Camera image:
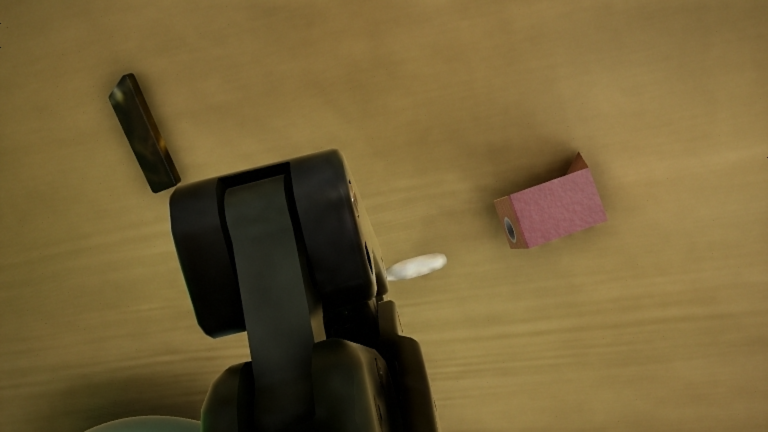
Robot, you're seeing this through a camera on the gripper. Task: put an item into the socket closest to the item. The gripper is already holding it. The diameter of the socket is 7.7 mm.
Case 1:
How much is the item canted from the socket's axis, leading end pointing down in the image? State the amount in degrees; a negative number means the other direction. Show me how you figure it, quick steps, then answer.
Leading end at x=446, y=258
10 mm back along its center line: x=417, y=266
If it were straight, that would be at x=417, y=268
The difference has a component of 2.0 px up in the image
At about 3.1 px/mm, that's 2.0 / 3.1 = 0.6 mm
Its back end leans asin(0.6 / 10) = 3° that way, so its leading end points down in the image
Answer: 3

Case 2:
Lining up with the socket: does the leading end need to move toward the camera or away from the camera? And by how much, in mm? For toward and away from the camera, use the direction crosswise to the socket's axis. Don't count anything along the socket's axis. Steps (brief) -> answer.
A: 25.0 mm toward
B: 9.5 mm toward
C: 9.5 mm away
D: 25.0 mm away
Leading end at x=446, y=258, socket at x=510, y=229
Gap along the axis ≈ 25.5 mm
Pushed straight in, it lands at x=519, y=232
Its miss has a component of 7.7 px toward the camera
Scale that way ≈ 0.81 px/mm
Offset = 7.7 / 0.81 = 9.5 mm
Answer: C

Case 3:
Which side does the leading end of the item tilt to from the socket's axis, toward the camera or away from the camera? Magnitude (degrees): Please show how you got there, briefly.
If it were straight, the item would be seen about 82° from end-on
It's seen about 82° from end-on
Its back end leans 82 - 82 = 0°
Answer: 0 deg
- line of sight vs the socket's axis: 75 deg
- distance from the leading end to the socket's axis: 9.8 mm
